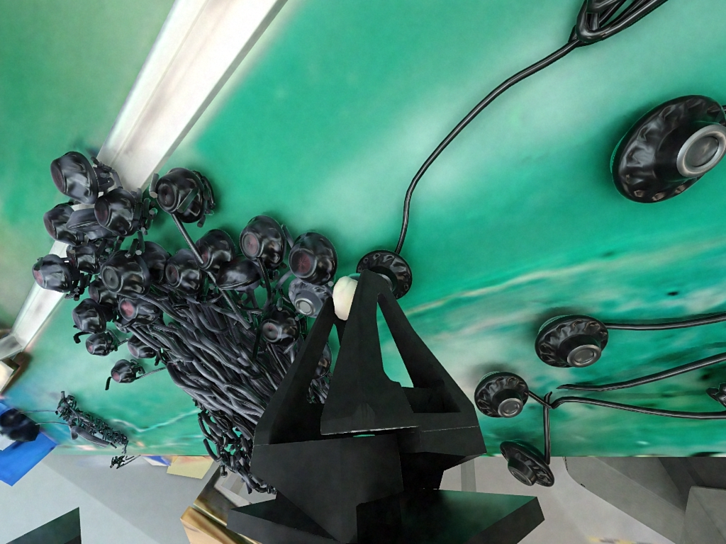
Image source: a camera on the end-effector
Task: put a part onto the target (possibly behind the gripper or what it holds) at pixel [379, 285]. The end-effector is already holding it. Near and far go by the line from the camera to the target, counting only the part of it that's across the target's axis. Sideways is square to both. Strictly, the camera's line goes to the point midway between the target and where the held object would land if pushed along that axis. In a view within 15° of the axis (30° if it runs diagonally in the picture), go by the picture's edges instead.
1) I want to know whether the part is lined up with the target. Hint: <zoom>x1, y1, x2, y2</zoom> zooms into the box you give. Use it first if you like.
<zoom>310, 240, 410, 340</zoom>
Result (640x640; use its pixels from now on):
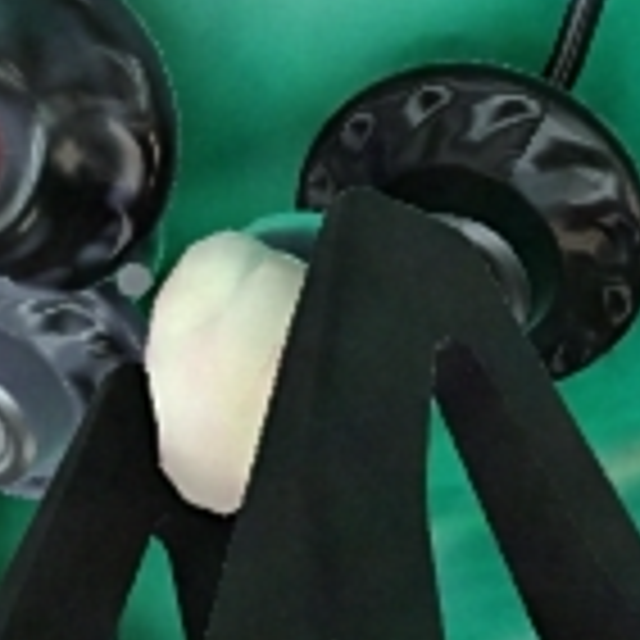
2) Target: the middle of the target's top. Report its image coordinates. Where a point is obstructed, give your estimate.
(444, 292)
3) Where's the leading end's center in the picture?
(326, 331)
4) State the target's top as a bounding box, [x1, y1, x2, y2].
[358, 213, 532, 366]
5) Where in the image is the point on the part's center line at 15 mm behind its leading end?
(248, 413)
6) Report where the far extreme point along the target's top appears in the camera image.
(410, 355)
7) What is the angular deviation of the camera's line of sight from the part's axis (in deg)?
40.9°
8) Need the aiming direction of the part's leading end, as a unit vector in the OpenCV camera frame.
[0.44, -0.41, 0.80]
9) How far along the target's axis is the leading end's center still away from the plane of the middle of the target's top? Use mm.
17.3 mm
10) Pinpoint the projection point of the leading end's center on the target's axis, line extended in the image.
(400, 385)
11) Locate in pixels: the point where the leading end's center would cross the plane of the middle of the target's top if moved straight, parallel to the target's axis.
(376, 242)
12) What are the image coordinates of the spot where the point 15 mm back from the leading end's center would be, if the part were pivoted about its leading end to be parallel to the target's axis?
(273, 423)
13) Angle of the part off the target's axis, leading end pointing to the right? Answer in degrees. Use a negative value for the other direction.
9.1
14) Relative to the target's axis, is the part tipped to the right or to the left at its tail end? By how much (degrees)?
left, 9.1°
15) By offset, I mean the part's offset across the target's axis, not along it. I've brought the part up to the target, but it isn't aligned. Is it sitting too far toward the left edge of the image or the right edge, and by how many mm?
The left edge, 8.6 mm
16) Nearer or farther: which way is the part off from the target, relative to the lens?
Nearer
